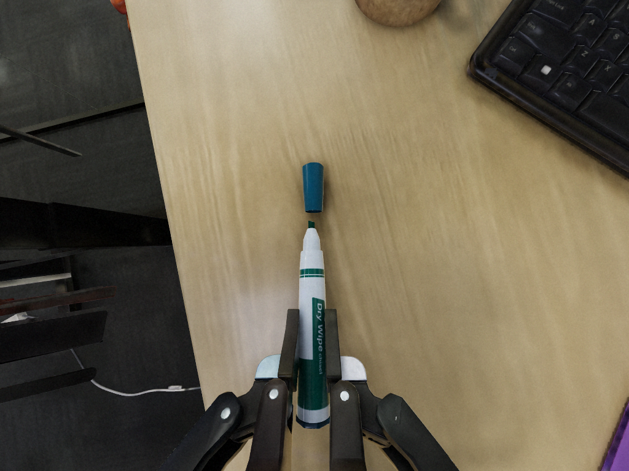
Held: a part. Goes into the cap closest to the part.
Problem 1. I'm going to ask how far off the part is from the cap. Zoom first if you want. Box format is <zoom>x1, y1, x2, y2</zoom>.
<zoom>260, 170, 360, 270</zoom>
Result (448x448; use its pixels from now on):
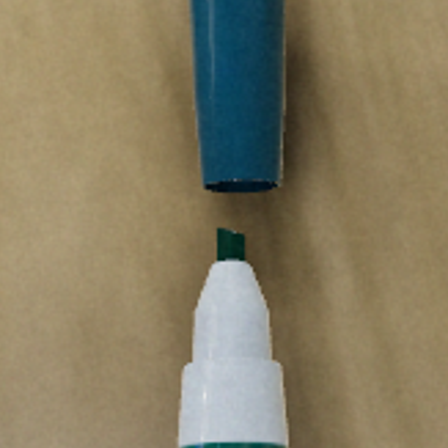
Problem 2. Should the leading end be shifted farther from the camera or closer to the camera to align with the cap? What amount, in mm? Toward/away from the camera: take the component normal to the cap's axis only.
Hard to tell from this view: probably between 3 mm farther and 15 mm farther. I'd look again from closer, or from another side.
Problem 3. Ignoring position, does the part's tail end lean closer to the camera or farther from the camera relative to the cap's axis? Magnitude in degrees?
15° closer
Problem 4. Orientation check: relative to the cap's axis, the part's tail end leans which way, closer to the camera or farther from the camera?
Closer
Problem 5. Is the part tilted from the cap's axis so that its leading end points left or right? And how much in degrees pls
1° right
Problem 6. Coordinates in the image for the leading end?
[227, 225]
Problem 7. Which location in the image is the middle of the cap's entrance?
[241, 186]
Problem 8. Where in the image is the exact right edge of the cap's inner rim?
[278, 185]
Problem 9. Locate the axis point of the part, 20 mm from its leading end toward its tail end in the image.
[229, 341]
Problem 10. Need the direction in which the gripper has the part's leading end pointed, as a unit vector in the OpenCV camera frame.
[-0.01, -0.95, 0.30]
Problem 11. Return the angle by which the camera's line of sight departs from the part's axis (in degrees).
68
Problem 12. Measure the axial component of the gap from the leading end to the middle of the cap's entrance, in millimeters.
7
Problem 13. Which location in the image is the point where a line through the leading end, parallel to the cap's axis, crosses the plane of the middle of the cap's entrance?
[226, 181]
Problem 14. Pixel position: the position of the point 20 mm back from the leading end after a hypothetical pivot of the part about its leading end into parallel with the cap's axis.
[230, 344]
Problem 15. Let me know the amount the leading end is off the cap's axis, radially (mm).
5
